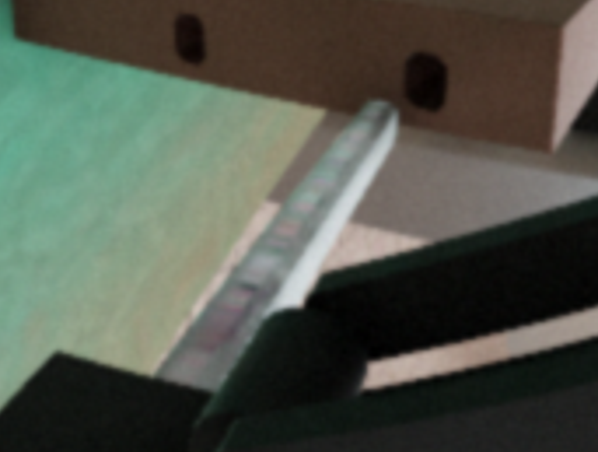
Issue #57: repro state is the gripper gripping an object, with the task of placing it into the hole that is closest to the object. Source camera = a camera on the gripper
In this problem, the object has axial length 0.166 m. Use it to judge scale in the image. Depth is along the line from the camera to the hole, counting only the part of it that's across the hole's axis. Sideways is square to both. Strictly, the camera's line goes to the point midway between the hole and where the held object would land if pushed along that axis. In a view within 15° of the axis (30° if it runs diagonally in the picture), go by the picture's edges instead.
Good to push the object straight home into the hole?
Not yet. Tilt the object's tail end 7° toward the top of the picture and 11° further from the camera, pivoting on its leading end. Move the object 1.0 mm toward the top of the picture and 11.2 mm nearer to the camera. Then slide it straight in.
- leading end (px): [380, 121]
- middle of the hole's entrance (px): [424, 82]
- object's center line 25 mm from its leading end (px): [347, 170]
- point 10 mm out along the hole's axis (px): [403, 98]
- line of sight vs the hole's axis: 29°
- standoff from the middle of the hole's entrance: 3.8 mm
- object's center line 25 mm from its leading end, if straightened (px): [317, 170]
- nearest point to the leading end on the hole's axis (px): [416, 88]
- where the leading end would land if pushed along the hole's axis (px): [388, 115]
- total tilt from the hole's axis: 13°
